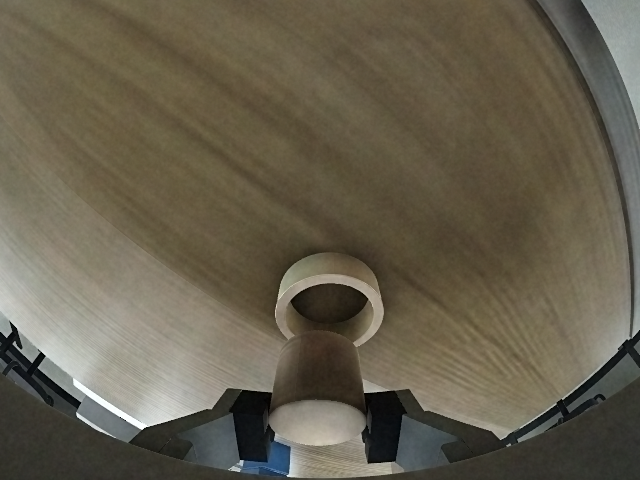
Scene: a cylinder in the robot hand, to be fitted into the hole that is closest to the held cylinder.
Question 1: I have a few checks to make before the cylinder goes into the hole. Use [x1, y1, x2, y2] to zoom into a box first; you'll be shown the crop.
[220, 250, 450, 480]
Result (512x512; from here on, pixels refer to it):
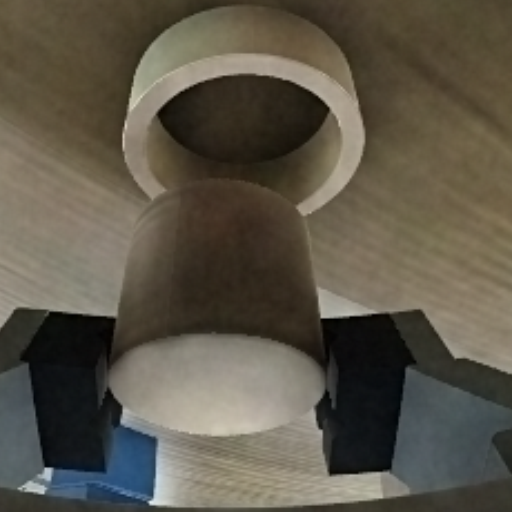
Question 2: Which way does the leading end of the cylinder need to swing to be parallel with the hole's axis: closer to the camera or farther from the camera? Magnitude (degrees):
closer, 5.8 deg
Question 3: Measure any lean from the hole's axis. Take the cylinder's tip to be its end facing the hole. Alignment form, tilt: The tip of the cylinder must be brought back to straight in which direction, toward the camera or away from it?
The tip must be brought back 5.8° toward the camera.
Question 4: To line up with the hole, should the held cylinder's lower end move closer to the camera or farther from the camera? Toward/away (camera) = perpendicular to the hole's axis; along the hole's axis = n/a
closer
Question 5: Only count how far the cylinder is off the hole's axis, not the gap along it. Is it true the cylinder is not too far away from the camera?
No
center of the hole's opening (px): (244, 153)
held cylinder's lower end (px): (220, 242)
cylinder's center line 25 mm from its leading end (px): (217, 368)
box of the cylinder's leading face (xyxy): [132, 176, 309, 295]
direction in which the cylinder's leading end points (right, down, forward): [0.01, -0.37, 0.93]
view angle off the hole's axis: 44.1 deg
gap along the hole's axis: 10 mm
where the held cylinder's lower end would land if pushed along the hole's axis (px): (221, 196)
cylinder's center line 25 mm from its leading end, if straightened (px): (218, 377)
